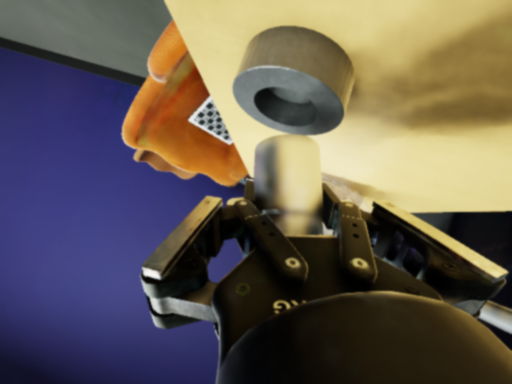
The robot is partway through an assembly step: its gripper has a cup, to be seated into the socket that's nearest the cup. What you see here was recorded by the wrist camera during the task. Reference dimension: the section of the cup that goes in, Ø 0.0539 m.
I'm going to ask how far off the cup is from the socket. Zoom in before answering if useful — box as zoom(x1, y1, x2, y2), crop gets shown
zoom(150, 0, 410, 260)
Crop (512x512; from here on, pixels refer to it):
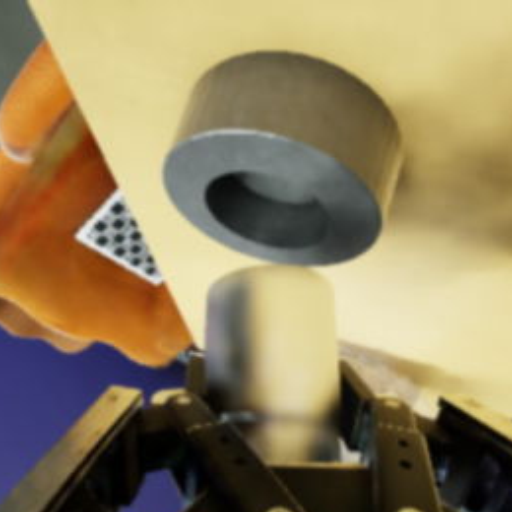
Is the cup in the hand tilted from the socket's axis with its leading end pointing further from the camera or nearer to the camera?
further
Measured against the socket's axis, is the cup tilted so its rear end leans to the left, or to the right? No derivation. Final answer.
right
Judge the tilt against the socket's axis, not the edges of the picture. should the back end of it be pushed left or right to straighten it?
left
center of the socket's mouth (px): [266, 215]
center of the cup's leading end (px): [268, 286]
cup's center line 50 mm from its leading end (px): [270, 403]
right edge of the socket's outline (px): [328, 234]
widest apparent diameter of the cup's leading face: 117 px
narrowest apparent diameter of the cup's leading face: 44 px
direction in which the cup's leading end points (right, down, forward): [0.01, -0.99, 0.16]
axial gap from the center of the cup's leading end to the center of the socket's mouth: 29.5 mm
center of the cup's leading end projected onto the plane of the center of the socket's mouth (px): [288, 223]
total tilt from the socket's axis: 18°
